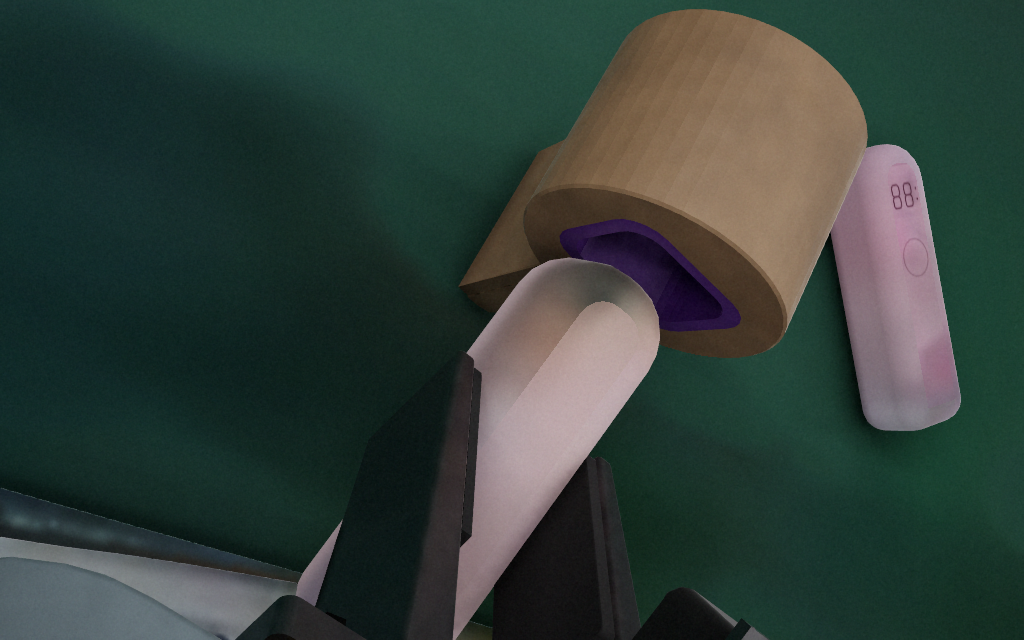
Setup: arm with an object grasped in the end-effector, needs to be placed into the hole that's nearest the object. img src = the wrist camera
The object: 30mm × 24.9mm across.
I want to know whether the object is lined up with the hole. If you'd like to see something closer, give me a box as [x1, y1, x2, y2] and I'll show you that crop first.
[360, 40, 830, 510]
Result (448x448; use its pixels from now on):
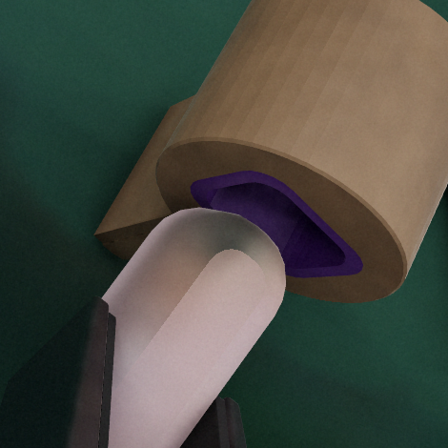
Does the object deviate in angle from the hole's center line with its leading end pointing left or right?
Right
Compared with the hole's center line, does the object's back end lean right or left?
Left
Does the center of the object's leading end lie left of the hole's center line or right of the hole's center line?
Left
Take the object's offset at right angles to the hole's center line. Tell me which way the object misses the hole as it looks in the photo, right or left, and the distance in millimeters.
Left, 5.8 millimeters
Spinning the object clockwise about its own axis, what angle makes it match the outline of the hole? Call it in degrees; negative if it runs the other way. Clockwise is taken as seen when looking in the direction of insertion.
6
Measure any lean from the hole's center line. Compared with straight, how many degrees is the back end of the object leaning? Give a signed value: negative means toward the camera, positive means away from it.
+14°
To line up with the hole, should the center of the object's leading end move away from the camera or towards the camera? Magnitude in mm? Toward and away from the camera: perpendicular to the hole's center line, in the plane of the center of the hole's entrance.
Away, 0.6 mm
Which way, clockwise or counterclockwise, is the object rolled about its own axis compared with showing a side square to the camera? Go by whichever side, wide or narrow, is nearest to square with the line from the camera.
Clockwise
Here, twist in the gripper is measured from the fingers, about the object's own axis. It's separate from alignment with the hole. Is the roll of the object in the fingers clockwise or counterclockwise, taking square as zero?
Clockwise
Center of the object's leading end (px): [247, 225]
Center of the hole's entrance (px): [275, 227]
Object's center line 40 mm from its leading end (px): [141, 369]
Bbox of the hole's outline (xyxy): [206, 182, 345, 268]
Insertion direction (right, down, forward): [0.46, -0.81, 0.36]
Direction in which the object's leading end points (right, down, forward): [0.59, -0.80, 0.11]
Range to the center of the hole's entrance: 22.4 cm
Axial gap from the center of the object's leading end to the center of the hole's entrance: 3.0 mm
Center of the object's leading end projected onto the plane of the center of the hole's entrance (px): [252, 215]
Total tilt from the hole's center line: 17°
